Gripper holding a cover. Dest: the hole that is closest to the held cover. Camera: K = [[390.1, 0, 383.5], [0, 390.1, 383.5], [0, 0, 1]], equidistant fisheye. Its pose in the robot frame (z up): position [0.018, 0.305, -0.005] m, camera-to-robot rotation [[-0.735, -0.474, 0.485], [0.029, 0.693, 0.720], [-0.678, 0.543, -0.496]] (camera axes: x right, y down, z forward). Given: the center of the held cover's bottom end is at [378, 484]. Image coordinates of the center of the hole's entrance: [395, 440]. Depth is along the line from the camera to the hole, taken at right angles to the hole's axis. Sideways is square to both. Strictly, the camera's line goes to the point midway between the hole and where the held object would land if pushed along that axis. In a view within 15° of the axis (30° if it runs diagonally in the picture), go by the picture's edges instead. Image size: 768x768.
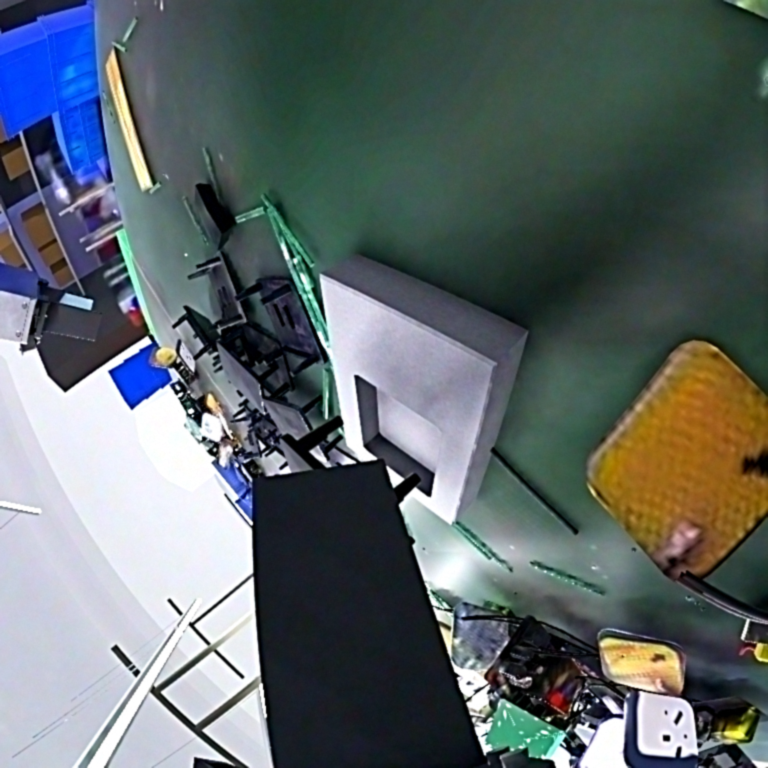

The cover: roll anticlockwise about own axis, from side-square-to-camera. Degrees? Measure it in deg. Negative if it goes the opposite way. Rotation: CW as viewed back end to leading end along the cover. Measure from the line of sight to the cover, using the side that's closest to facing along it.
26
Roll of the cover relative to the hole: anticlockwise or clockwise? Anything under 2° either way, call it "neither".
anticlockwise
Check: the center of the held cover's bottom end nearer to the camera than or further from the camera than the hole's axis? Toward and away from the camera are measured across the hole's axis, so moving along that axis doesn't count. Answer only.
nearer
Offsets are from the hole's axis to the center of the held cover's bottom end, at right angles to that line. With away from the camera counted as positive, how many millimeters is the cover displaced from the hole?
-19.0 mm
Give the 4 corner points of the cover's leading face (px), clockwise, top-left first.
[336, 412], [421, 476], [415, 544], [350, 488]
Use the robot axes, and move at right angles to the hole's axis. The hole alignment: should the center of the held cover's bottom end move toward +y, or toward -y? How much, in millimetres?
14.5 mm +y
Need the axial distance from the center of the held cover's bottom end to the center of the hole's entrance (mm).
22.9
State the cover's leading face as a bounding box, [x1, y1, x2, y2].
[336, 412, 421, 544]
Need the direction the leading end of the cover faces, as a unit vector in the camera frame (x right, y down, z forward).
[0.70, -0.49, 0.51]
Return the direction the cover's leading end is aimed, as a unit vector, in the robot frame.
[-0.04, 0.05, -1.00]
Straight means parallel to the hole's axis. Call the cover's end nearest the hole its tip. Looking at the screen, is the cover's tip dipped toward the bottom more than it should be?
Yes
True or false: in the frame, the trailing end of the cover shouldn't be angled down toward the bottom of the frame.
False
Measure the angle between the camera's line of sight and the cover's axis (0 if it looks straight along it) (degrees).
69
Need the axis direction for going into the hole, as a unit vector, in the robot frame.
[0.00, 0.00, -1.00]
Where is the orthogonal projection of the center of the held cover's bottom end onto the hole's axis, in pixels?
[351, 480]
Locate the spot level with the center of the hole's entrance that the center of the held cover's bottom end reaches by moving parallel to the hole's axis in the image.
[427, 437]
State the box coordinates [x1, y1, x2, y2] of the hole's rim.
[353, 371, 442, 499]
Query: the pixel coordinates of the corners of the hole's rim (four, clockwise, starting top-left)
[353, 371], [442, 430], [431, 499], [362, 448]
